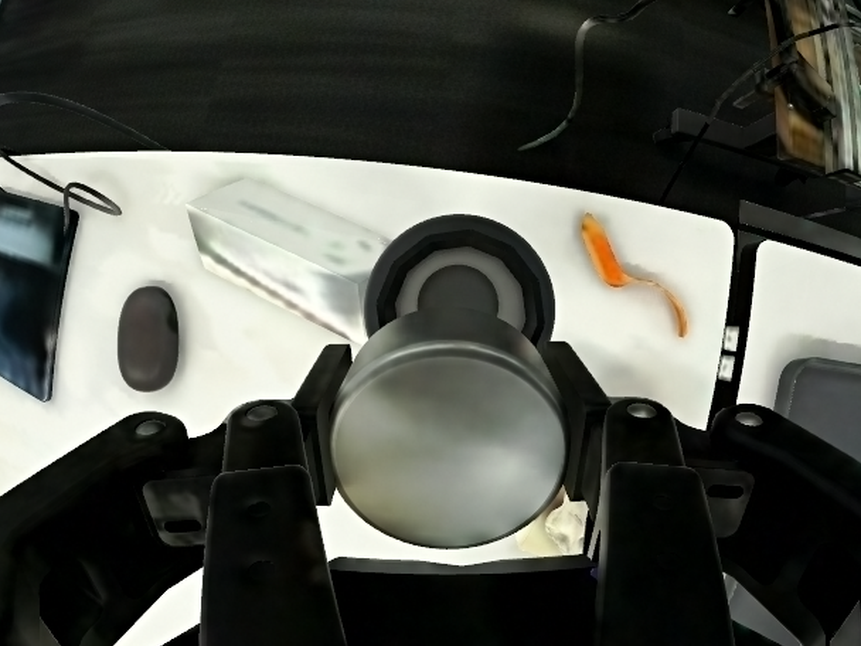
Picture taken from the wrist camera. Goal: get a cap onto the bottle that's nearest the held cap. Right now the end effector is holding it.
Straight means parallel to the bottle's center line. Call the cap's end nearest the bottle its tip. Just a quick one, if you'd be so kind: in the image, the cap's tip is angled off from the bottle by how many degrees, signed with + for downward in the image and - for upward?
-14°

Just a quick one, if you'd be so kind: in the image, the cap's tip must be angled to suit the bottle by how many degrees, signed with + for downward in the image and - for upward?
+14°

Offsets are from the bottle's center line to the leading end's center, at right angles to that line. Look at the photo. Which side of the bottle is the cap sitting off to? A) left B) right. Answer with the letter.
A

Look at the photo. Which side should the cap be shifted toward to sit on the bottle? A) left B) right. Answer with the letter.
B

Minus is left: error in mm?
-3.0 mm

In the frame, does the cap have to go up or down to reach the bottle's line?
It has to go up in the frame.

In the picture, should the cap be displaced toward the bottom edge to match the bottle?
No
